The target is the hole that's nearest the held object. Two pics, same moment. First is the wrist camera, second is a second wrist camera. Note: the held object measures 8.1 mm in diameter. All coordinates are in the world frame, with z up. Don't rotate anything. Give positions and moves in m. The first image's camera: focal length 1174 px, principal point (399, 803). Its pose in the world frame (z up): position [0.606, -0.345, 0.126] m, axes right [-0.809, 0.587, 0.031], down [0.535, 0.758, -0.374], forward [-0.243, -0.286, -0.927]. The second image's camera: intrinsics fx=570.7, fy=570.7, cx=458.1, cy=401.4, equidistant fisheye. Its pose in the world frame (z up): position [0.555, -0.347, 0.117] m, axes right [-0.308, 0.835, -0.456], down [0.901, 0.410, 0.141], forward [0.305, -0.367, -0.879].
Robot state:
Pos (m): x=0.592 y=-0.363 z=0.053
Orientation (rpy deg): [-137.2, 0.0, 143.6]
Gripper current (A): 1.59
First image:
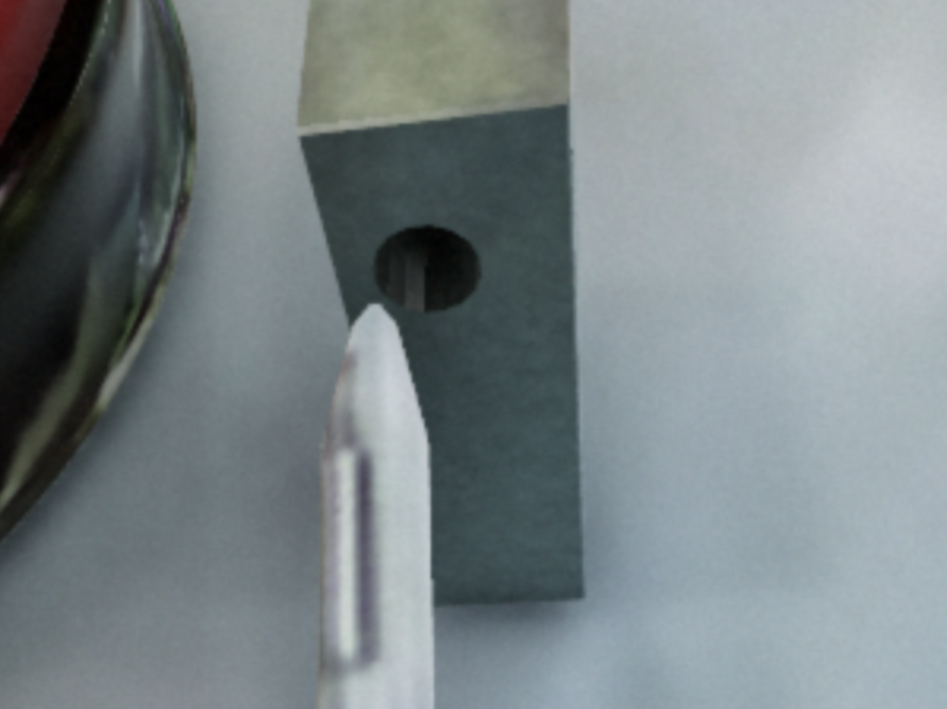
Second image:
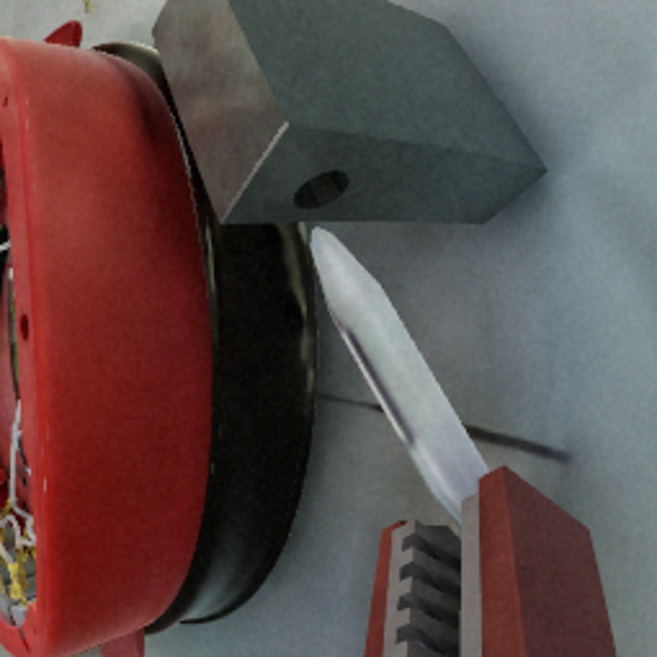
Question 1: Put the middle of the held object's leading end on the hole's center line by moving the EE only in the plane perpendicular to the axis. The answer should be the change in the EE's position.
x=-0.003 y=0.003 z=0.000
